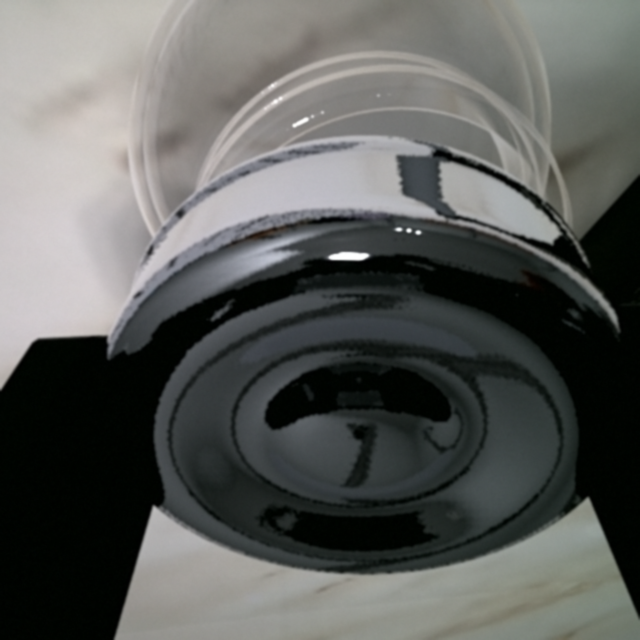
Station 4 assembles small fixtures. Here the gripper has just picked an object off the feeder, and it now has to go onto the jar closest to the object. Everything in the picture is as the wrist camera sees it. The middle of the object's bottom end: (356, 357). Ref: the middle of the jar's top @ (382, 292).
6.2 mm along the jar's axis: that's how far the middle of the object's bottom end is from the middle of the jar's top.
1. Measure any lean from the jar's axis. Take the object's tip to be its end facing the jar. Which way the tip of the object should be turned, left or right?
It should be turned to the left.

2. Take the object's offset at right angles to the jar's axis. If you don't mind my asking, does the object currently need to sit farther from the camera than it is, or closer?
closer

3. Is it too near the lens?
No

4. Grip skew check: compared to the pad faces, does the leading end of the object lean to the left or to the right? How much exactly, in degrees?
right, 1 degree

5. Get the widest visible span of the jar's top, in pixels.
398 px

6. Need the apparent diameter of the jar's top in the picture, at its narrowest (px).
323 px

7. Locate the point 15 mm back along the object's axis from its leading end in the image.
(360, 463)

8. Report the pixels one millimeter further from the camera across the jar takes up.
6.6

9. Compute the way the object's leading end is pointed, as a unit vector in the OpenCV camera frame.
[0.04, -0.62, 0.78]

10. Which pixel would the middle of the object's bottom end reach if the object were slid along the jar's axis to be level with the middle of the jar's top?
(349, 325)
